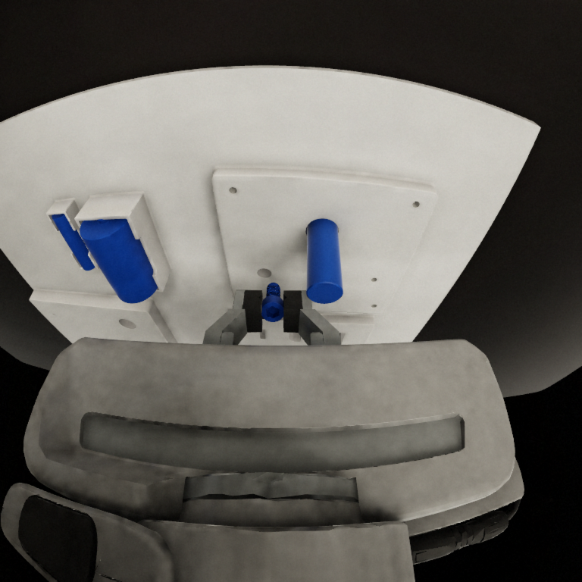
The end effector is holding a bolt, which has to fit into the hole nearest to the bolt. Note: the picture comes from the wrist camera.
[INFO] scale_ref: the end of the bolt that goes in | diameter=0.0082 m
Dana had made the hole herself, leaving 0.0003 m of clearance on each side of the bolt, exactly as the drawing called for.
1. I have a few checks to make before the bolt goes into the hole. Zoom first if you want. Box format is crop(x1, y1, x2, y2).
crop(220, 240, 320, 340)
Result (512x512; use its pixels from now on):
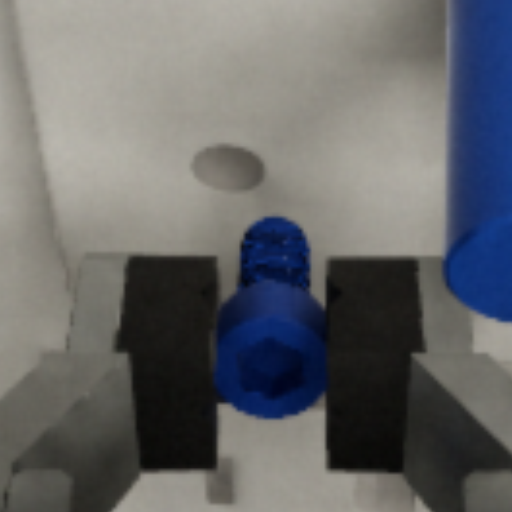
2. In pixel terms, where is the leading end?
(275, 247)
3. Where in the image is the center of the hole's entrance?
(228, 170)
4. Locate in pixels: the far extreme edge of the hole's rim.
(226, 193)
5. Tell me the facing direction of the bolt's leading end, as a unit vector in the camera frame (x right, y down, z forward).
[-0.04, -0.47, 0.88]
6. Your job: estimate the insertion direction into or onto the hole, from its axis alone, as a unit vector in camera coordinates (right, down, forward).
[0.04, -0.80, 0.60]
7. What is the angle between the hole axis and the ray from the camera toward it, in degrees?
50.5°
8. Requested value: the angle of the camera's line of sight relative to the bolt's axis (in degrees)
27.3°
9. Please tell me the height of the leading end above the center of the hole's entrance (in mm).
7.9 mm
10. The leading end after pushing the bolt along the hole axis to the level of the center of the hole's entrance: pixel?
(280, 196)
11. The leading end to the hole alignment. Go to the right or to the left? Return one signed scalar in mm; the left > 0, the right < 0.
6.7
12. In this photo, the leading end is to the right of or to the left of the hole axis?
right
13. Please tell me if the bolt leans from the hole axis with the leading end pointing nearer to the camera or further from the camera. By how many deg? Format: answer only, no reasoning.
further, 25.9°
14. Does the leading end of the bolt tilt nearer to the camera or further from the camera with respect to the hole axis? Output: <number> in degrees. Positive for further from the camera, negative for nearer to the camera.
25.9
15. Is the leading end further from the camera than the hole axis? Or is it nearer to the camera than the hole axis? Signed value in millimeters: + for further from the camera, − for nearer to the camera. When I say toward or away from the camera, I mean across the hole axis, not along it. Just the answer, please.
3.8
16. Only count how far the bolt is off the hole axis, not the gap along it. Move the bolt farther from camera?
No
